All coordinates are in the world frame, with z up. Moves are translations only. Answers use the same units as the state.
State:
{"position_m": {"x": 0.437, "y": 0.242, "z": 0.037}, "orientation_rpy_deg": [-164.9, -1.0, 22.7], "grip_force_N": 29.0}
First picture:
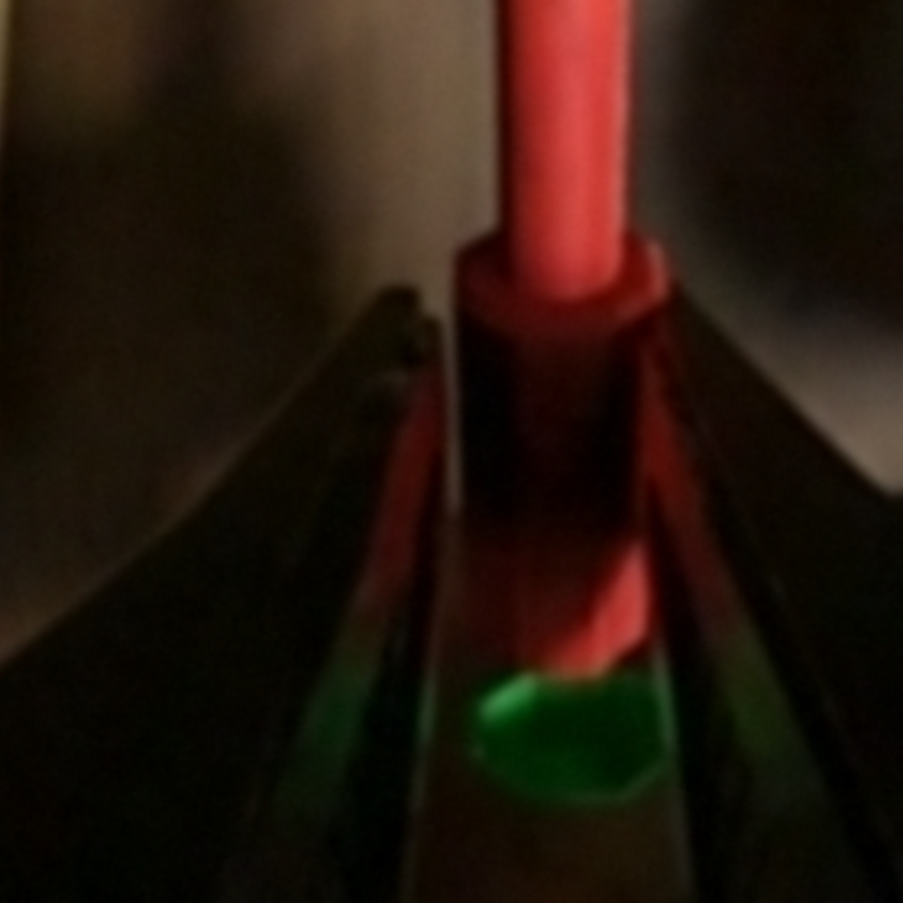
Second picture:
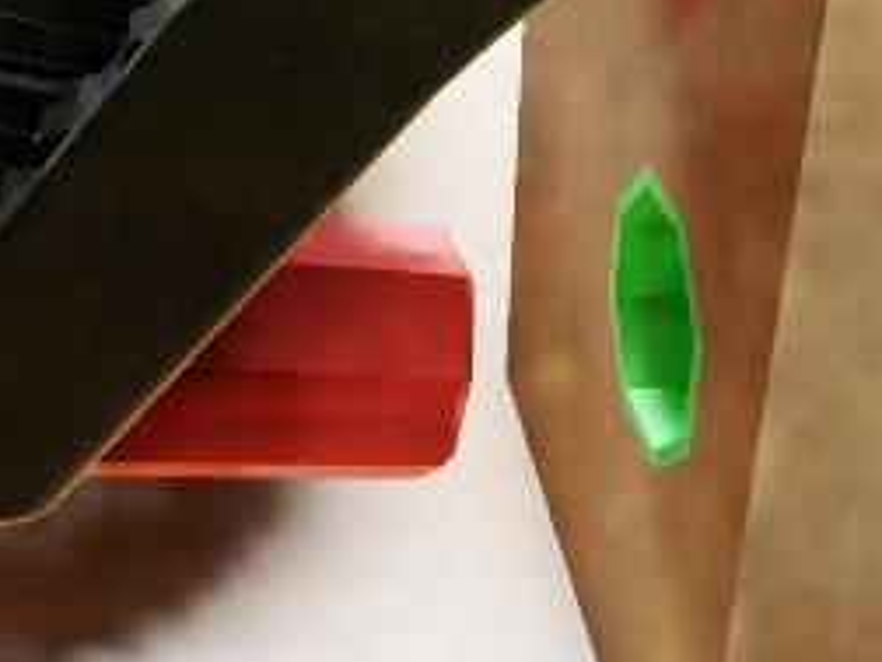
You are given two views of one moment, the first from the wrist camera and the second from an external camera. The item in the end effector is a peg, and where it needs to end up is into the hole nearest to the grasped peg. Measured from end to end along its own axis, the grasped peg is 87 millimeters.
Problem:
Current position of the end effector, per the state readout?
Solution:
{"x": 0.437, "y": 0.242, "z": 0.037}
